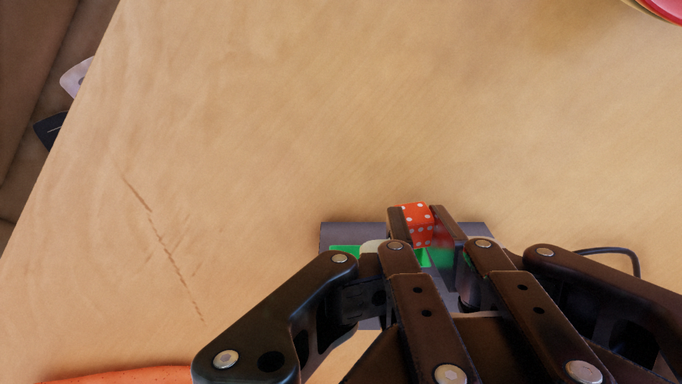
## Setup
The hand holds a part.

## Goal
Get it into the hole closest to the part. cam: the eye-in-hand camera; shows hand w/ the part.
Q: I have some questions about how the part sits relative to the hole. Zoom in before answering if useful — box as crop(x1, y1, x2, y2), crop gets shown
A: crop(360, 170, 490, 300)
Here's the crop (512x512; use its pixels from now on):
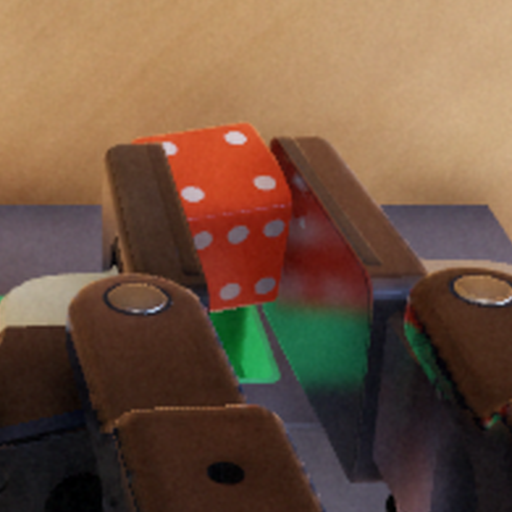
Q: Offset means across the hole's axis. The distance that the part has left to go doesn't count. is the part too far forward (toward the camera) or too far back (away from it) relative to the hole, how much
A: too far forward, 3.3 mm
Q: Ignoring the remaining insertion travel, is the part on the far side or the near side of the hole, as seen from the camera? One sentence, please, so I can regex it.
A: It is on the near side.
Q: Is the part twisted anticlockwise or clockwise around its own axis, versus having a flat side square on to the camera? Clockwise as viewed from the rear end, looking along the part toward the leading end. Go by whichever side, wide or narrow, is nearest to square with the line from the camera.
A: Anticlockwise
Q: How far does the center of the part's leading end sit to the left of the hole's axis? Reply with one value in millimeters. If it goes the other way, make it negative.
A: 0.1
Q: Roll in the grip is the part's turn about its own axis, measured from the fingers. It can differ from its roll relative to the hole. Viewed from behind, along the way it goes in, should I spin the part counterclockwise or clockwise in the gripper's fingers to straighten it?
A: clockwise
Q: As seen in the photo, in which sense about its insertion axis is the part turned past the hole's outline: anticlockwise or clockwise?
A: anticlockwise
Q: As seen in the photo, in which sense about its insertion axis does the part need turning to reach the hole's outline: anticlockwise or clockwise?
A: clockwise
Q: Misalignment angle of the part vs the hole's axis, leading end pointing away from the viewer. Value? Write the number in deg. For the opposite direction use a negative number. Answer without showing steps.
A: 8.4
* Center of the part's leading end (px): [201, 269]
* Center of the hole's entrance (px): [194, 337]
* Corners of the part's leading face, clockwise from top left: [117, 237], [238, 218], [290, 303], [161, 326]
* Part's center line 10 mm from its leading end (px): [209, 203]
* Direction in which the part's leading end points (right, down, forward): [0.02, 0.82, 0.58]
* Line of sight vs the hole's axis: 54.4°
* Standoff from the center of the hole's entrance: 11.9 mm
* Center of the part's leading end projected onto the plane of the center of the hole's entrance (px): [192, 353]
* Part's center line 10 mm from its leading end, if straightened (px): [209, 195]
